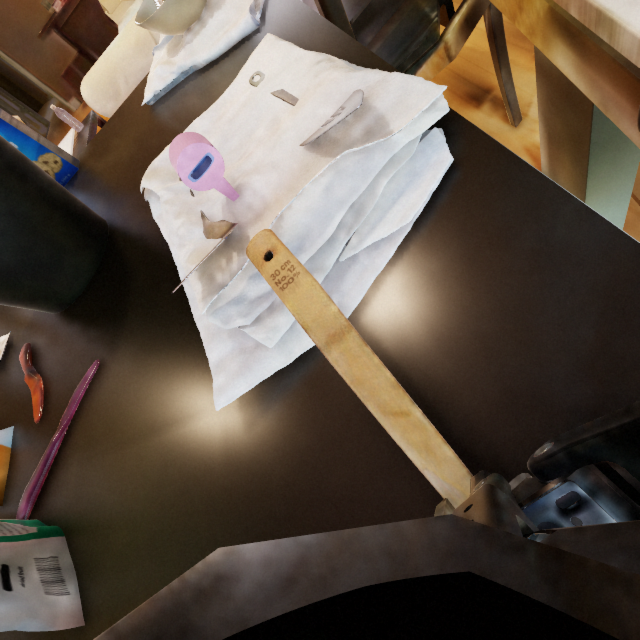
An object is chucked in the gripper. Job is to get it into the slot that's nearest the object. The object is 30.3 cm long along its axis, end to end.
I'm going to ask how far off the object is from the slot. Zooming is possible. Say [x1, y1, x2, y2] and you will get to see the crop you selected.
[170, 100, 420, 350]
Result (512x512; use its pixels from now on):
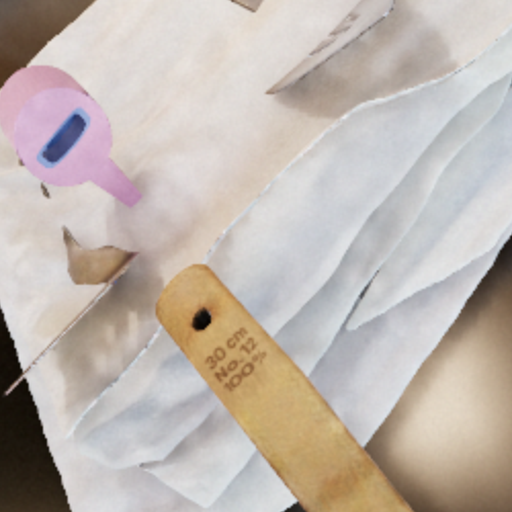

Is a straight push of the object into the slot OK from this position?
Not yet. Swing the object's back end 4° left and 6° up in the image, pivoting on its leading end. Then push it straight in.

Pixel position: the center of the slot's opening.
[64, 139]

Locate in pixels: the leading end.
[177, 285]

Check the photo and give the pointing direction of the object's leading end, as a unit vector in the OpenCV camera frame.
[-0.55, -0.67, 0.51]

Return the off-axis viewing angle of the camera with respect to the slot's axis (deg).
23°

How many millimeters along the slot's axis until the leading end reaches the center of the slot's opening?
124.6 mm

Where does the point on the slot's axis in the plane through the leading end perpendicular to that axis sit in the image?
[176, 284]

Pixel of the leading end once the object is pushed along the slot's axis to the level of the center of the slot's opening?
[65, 140]
